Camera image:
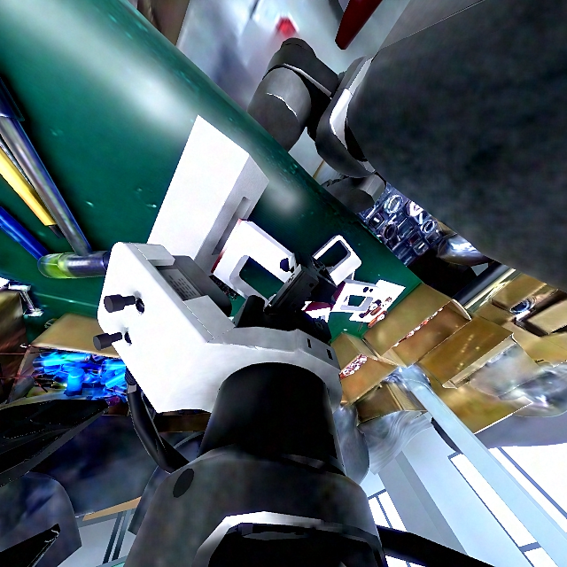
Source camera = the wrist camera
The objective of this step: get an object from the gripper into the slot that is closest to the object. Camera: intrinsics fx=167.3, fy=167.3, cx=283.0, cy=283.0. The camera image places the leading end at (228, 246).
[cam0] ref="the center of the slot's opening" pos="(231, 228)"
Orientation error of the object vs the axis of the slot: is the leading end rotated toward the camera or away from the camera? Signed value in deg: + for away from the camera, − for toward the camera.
1

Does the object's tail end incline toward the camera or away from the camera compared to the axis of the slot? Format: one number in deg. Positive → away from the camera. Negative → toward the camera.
-1

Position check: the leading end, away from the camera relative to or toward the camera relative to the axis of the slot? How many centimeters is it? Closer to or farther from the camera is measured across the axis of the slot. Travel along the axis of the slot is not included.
Can't tell exactly from this view: probably between 1.1 cm toward and 0.0 cm. I'd look again from closer, or from another side.

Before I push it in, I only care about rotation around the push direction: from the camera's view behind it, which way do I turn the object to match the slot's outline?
Clockwise

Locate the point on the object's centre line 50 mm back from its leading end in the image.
(266, 276)

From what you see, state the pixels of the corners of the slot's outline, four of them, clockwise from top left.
(243, 196), (252, 201), (222, 253), (210, 255)

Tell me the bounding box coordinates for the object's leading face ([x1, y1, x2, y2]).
[210, 218, 248, 271]

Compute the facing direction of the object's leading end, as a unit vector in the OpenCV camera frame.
[-0.78, -0.62, 0.01]

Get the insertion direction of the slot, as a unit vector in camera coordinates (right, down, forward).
[-0.79, -0.61, 0.00]

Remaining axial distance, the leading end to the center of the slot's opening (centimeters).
1.0 cm

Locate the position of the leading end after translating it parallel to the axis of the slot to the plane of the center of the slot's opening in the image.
(221, 240)
